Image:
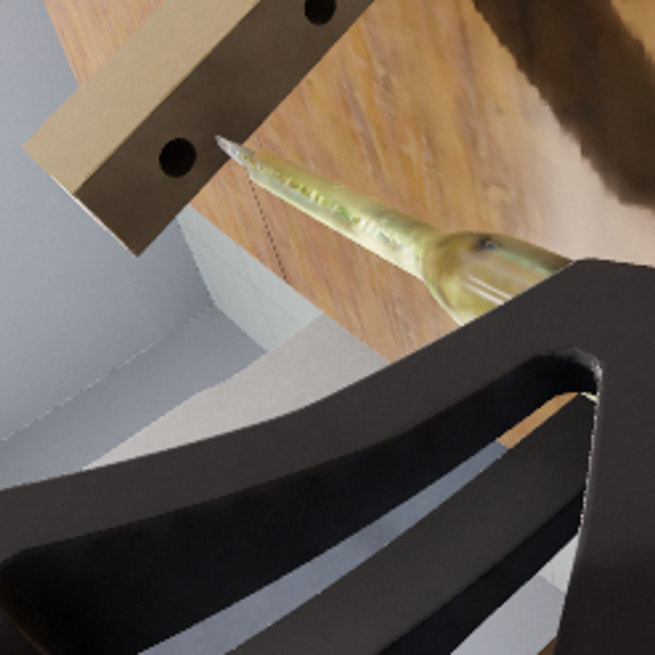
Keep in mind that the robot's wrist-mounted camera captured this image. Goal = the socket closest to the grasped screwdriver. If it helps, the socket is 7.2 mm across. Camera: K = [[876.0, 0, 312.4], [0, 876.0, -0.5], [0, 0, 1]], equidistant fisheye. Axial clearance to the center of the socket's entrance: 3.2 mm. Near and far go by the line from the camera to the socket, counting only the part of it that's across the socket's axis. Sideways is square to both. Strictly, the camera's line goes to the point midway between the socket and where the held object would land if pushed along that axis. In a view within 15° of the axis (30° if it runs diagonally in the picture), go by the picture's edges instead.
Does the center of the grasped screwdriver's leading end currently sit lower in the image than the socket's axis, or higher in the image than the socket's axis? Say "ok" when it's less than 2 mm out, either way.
Higher

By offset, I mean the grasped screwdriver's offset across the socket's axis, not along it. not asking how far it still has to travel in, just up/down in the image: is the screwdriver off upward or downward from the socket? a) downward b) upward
b

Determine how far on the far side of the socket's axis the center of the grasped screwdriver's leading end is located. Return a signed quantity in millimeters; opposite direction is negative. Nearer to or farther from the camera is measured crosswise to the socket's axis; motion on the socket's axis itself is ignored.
3.9

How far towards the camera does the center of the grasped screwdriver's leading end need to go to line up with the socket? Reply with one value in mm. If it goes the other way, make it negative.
3.9
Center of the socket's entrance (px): (177, 157)
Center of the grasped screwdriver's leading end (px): (219, 142)
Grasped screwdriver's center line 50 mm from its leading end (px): (399, 237)
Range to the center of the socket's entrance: 15.4 cm
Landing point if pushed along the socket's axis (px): (210, 137)
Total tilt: 1°
